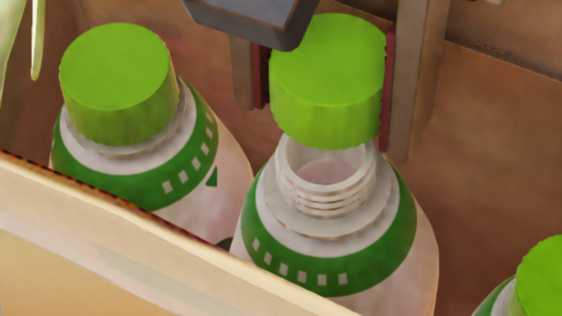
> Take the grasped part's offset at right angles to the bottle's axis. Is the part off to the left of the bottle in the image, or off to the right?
It's off to the right.

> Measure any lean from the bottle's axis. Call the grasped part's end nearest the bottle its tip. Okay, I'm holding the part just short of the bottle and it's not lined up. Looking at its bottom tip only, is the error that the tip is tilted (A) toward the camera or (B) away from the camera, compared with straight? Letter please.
A

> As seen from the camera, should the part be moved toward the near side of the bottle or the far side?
near

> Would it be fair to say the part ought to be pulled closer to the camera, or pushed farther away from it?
pulled

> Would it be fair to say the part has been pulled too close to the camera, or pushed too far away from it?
pushed
